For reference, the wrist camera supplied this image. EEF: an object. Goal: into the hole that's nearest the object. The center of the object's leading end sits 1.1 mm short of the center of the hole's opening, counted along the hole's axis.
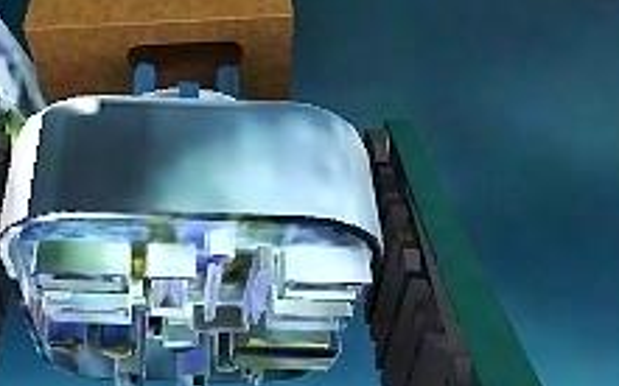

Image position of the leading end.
x=186, y=66
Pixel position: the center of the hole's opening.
x=185, y=56
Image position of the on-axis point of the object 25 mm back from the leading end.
x=185, y=158
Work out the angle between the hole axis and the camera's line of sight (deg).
43.6°
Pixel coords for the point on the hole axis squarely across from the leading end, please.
x=185, y=59
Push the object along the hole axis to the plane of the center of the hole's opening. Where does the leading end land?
x=186, y=63
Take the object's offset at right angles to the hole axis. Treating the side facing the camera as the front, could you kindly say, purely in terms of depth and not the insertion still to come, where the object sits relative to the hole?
Behind it
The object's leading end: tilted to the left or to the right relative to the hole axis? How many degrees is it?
left, 0.8°
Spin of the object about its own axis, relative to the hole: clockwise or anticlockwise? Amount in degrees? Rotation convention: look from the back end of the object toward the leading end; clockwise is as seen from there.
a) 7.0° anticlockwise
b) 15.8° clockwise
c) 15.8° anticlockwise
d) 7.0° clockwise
d
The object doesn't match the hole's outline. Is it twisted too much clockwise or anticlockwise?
clockwise
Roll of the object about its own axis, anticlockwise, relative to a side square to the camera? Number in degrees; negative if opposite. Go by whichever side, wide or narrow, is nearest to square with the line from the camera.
-1.7
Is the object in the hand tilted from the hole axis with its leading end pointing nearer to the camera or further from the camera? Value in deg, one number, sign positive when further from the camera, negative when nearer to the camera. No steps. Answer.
-6.7
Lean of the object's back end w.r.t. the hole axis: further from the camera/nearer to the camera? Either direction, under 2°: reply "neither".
further
